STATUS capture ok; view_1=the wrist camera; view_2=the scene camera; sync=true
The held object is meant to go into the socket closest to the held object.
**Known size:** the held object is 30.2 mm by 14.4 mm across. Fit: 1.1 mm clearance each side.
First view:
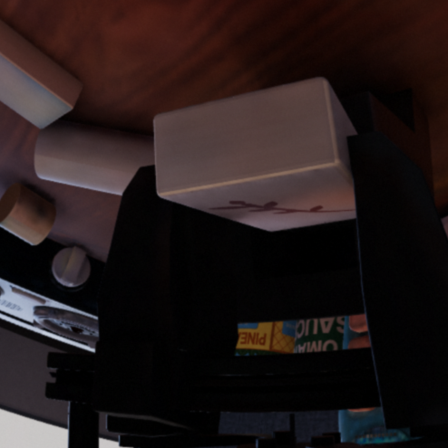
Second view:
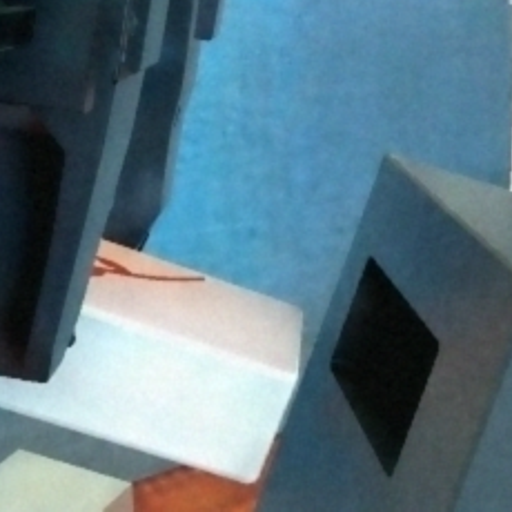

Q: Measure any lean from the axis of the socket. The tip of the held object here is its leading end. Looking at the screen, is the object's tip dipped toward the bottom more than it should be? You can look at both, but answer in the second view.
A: Yes
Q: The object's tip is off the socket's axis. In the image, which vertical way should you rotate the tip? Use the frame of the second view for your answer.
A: Up
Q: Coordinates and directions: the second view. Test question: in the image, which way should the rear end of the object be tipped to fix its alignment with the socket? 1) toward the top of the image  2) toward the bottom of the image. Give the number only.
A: 2
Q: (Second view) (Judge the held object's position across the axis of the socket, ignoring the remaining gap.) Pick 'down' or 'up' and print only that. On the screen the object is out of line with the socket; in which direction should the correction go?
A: up
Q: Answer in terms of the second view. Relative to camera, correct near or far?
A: Near
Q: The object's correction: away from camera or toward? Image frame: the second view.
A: Toward the camera.
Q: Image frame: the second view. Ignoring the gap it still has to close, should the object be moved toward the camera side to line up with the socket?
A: Yes
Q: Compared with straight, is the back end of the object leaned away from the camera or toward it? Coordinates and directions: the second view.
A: Away from the camera
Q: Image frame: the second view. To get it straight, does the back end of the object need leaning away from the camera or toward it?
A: Toward the camera
